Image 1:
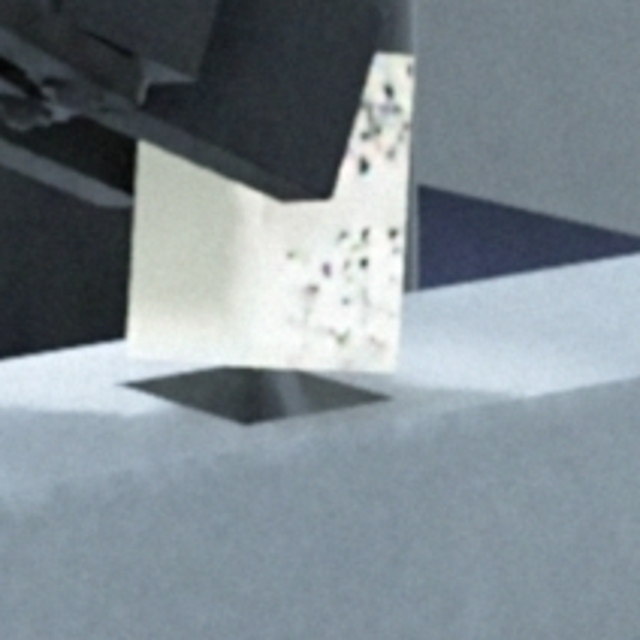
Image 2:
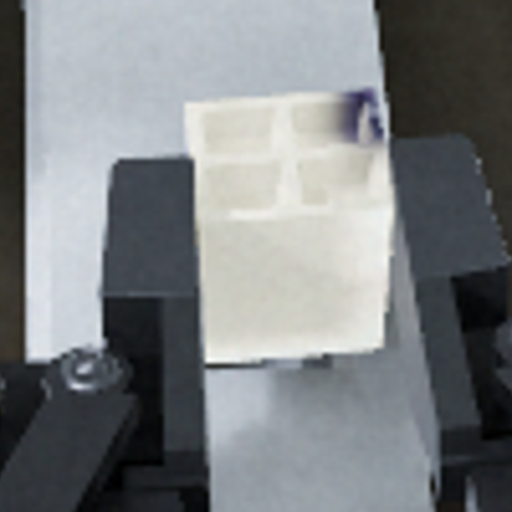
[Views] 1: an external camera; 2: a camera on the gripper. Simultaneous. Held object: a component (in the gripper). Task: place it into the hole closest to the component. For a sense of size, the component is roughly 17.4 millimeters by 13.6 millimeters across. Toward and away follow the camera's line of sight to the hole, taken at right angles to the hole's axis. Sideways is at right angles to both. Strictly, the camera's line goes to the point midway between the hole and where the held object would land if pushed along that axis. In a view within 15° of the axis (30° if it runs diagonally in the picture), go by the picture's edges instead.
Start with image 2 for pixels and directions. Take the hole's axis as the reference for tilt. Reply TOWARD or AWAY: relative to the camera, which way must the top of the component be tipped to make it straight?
TOWARD
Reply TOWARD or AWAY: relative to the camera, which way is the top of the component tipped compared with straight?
AWAY
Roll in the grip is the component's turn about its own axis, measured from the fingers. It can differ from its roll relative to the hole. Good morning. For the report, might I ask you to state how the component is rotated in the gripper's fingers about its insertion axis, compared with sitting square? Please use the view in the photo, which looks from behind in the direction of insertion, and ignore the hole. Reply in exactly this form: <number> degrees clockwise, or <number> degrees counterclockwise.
3 degrees counterclockwise
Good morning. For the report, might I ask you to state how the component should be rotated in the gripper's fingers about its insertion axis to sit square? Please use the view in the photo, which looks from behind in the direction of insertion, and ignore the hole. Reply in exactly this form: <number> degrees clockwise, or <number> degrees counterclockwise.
3 degrees clockwise
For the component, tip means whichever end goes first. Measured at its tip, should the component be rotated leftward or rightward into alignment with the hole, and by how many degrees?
Leftward, 11°
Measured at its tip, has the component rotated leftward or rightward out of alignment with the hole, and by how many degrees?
Rightward, 11°
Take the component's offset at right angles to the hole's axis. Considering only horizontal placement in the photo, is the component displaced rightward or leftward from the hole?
It's displaced rightward.
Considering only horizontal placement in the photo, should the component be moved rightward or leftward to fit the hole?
It should be moved leftward.
